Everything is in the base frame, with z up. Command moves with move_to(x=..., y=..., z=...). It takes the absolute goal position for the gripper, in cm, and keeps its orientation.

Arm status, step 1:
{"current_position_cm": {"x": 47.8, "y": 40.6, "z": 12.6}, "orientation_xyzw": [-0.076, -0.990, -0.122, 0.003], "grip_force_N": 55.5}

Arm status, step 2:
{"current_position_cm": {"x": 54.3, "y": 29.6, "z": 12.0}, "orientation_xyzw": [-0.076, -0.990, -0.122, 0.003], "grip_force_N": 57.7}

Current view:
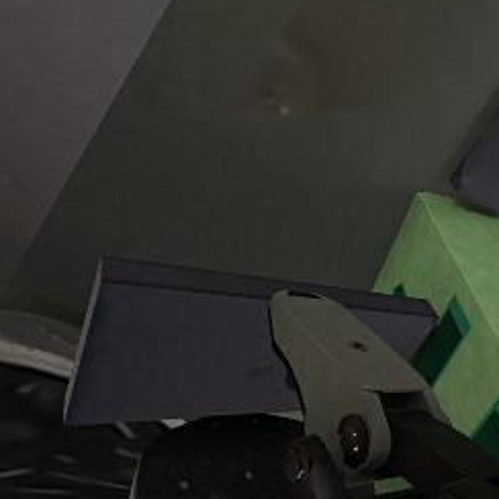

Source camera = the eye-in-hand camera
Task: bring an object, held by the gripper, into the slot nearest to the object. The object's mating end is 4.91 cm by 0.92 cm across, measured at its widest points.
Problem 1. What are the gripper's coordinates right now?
{"x": 54.3, "y": 29.6, "z": 12.0}
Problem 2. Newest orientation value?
[-0.076, -0.990, -0.122, 0.003]
